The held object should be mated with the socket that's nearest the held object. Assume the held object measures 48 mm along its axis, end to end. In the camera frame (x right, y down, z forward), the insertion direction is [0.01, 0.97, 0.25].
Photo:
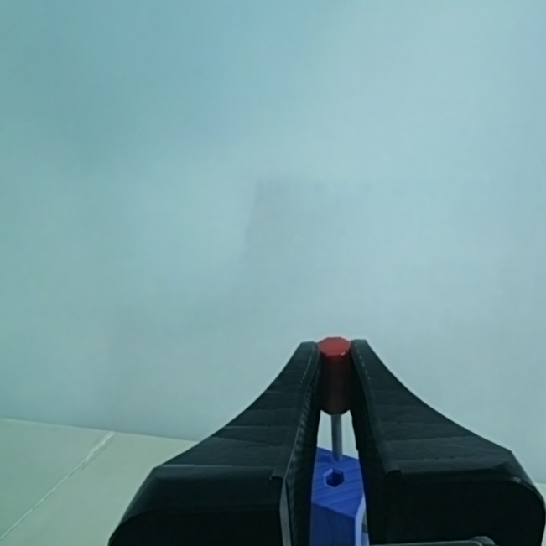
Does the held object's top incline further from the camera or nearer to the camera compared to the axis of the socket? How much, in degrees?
1 degree further

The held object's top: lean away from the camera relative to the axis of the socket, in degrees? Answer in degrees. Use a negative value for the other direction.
1

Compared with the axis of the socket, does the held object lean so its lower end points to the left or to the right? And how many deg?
1 degree right

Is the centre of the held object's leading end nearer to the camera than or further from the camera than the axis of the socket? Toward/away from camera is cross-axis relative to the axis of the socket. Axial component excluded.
further

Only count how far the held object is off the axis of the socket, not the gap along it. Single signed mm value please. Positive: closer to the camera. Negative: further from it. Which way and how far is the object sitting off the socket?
-6.5

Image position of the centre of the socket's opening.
x=333, y=477

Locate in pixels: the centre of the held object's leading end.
x=337, y=459

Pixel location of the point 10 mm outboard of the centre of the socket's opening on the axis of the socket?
x=333, y=455

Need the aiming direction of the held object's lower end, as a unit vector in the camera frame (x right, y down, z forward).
[0.03, 0.97, 0.23]

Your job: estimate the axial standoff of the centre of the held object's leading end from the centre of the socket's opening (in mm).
1.2

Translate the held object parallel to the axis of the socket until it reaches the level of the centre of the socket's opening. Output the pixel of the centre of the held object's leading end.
x=337, y=462
